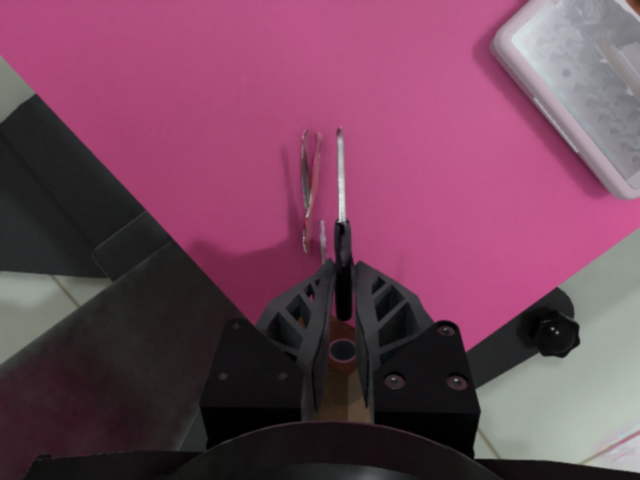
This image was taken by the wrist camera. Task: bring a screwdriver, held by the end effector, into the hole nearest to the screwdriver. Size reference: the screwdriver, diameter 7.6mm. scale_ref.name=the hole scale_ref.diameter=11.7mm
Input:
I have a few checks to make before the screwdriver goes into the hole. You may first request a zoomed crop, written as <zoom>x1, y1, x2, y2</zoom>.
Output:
<zoom>270, 240, 440, 410</zoom>
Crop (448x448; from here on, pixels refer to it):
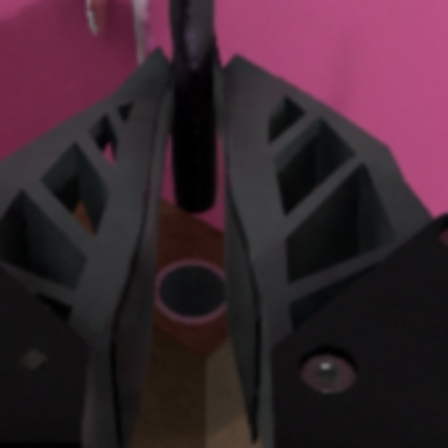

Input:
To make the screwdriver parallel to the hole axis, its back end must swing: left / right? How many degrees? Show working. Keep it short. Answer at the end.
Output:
Leading end at [196, 201]
30 mm back along its center line: [191, 47]
If it were straight, that would be at [195, 58]
The difference has a component of 3.5 px left
At about 6.66 px/mm, that's 3.5 / 6.66 = 0.5 mm
Its back end leans asin(0.5 / 30) = 1° that way, so its leading end points right
So: Right, 1°

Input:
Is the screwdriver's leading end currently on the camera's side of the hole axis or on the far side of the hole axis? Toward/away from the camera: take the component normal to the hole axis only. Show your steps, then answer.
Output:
Leading end at [196, 201], hole at [192, 290]
Gap along the axis ≈ 23.2 mm
Pushed straight in, it lands at [196, 297]
Its miss has a component of 7.0 px towards the camera
Scale that way ≈ 4.45 px/mm
Offset = 7.0 / 4.45 = 1.6 mm
So: Camera's side

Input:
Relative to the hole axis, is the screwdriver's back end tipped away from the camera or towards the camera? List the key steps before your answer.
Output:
If it were straight, the screwdriver would be seen about 45° from end-on
It's seen about 50° from end-on
Its back end leans 50 - 45 = 5° away from the camera, so its leading end points towards the camera
So: Away
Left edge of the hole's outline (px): [158, 290]
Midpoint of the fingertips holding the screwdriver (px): [194, 46]
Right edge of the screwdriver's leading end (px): [218, 201]
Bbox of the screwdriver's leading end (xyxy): [174, 187, 218, 216]
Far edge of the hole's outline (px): [192, 264]
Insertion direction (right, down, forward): [0.03, 0.80, 0.59]
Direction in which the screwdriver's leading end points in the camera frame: [0.05, 0.85, 0.52]
